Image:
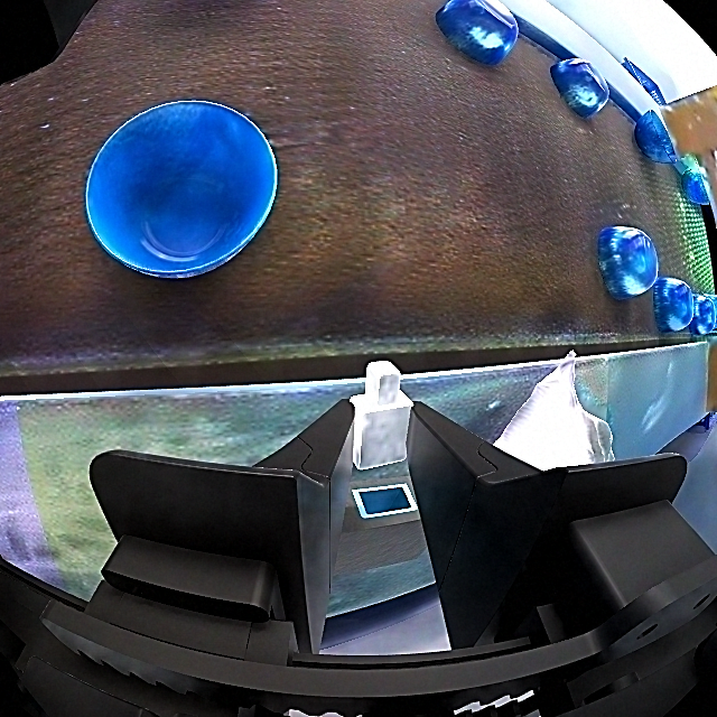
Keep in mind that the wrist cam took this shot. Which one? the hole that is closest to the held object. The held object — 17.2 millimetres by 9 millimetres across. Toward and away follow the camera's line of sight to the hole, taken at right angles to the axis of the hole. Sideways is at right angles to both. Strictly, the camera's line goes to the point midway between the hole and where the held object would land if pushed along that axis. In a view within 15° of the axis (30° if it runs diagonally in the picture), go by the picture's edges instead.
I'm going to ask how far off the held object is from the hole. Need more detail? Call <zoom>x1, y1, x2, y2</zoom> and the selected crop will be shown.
<zoom>220, 310, 470, 560</zoom>
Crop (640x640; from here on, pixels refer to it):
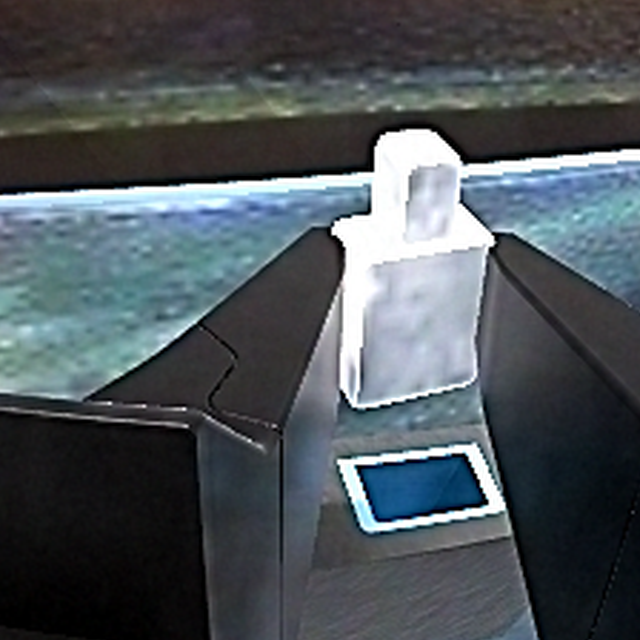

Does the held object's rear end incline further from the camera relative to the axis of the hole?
yes

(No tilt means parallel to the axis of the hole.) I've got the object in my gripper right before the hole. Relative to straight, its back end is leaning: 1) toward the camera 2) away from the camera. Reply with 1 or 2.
2

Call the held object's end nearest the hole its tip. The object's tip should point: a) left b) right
a

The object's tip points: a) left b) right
b

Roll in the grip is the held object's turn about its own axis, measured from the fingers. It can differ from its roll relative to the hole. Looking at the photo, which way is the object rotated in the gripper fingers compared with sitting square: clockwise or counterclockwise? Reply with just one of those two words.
counterclockwise

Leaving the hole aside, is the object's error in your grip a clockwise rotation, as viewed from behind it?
No

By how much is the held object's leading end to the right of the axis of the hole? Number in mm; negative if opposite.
-9.2

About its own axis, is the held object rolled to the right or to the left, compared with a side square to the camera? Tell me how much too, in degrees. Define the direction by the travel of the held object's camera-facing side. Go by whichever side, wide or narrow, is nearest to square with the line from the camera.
27 degrees right

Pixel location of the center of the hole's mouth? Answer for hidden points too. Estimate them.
(423, 486)

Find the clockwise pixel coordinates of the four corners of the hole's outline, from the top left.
(354, 465), (466, 451), (491, 505), (375, 524)

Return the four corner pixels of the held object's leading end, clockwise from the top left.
(325, 369), (446, 344), (478, 384), (351, 414)

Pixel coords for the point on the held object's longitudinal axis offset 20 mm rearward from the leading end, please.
(415, 241)

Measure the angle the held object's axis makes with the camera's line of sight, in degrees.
51

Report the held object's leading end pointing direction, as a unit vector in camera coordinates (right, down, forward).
[-0.05, 0.92, 0.39]

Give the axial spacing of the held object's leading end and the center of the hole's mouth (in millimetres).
21.0

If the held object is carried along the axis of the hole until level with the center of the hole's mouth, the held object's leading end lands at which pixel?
(359, 471)

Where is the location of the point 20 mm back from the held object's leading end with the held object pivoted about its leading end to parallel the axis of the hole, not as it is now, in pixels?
(452, 262)

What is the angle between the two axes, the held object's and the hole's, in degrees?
15
